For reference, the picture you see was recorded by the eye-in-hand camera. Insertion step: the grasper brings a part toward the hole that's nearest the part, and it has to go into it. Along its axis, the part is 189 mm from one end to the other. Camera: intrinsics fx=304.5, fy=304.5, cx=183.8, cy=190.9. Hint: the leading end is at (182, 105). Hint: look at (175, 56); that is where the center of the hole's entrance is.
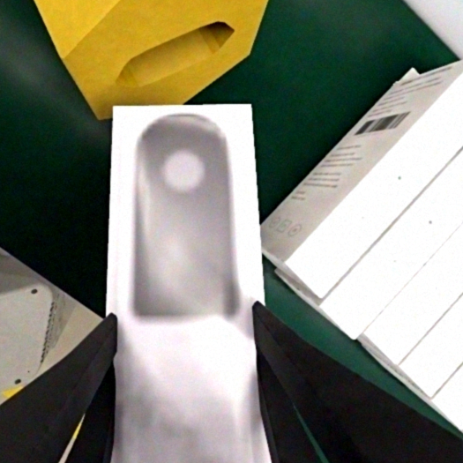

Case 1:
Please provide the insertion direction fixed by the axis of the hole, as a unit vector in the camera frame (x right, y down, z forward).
[-0.44, -0.88, 0.17]

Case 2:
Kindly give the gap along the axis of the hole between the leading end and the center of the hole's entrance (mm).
23.6 mm

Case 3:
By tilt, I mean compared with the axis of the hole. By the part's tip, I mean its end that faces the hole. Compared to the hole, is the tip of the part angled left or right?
Right.

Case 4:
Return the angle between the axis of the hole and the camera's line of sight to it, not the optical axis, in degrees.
58 degrees

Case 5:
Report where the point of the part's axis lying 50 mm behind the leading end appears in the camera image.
(184, 233)

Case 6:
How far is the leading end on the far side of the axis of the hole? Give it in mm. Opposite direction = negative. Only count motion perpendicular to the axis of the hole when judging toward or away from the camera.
-6.8

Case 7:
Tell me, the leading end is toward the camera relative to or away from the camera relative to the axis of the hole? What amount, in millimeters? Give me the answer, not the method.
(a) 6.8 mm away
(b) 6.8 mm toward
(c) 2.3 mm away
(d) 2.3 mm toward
b

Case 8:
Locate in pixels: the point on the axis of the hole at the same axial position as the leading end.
(200, 102)

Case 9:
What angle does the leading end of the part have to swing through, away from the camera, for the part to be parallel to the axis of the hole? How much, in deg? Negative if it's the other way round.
-7

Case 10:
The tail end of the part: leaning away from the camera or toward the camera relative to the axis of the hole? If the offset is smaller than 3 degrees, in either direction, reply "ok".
toward

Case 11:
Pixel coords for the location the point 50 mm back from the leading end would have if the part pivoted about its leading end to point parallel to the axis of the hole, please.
(242, 219)

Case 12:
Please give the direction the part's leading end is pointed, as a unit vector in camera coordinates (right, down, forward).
[-0.02, -0.98, 0.21]

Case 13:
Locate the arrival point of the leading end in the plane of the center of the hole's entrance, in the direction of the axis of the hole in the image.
(156, 57)
